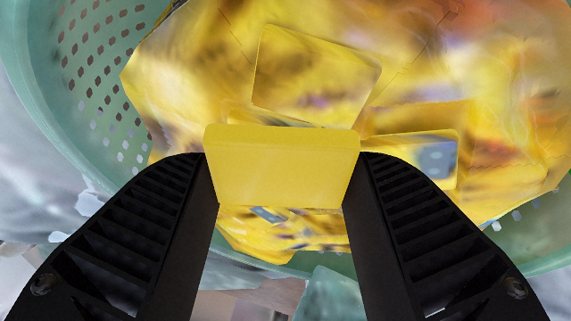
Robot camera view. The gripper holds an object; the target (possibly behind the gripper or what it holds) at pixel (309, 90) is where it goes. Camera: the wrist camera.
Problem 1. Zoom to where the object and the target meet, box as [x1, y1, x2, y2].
[150, 0, 450, 300]
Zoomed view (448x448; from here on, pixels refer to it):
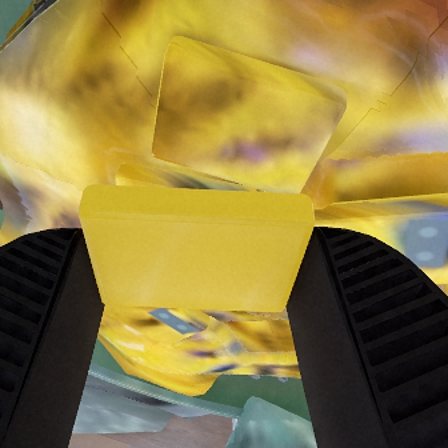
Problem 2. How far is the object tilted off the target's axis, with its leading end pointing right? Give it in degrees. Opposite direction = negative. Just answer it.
-11
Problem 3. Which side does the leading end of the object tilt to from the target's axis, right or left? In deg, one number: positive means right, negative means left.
-11
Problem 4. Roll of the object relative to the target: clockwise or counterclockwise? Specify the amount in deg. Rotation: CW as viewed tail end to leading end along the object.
counterclockwise, 9°
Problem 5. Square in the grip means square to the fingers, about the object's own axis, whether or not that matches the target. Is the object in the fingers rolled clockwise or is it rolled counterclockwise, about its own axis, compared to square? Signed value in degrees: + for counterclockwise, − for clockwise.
-2
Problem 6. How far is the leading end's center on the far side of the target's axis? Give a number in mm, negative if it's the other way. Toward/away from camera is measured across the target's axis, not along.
3.1
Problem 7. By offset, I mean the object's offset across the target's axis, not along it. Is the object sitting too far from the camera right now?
Yes
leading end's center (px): (196, 241)
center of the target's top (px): (238, 135)
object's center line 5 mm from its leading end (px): (195, 262)
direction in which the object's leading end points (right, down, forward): [0.03, -0.80, 0.61]
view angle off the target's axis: 40°
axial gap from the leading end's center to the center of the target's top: 30.4 mm
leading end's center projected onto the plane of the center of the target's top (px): (225, 142)
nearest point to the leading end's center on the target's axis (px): (210, 235)
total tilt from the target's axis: 11°
